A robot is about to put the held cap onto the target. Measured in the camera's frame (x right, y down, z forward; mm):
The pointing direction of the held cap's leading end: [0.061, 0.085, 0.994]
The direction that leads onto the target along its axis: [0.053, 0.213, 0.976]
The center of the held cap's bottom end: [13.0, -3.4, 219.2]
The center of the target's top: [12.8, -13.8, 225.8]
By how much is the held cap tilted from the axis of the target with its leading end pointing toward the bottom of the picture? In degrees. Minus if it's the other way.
-7
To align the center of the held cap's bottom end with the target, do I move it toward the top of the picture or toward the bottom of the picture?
Up
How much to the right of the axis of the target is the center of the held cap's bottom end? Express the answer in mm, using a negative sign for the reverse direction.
0.5
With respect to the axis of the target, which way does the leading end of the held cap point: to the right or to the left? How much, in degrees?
Right, 1°
